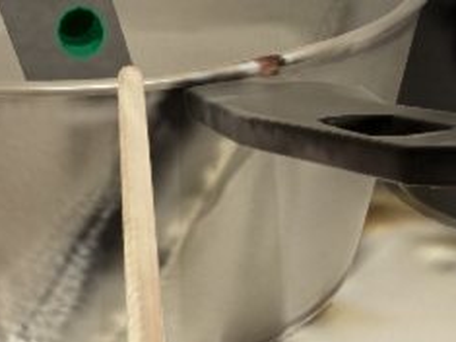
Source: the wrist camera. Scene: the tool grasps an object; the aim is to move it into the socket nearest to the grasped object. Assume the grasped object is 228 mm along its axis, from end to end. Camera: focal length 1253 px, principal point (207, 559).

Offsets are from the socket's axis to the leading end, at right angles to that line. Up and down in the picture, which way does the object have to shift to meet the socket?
Down
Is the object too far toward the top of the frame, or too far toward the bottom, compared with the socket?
Too far toward the top
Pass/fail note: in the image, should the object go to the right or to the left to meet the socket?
To the left
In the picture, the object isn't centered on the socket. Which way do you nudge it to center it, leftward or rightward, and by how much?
Leftward, 3.5 mm
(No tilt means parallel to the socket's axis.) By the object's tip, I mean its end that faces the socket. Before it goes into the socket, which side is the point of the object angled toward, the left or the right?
It's angled toward the right.
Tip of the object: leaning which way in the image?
Right
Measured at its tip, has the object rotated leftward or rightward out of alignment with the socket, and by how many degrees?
Rightward, 8°
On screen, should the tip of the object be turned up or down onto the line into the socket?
down
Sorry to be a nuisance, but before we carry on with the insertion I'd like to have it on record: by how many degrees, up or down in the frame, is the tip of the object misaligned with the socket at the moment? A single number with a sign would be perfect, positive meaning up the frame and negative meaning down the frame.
+4°
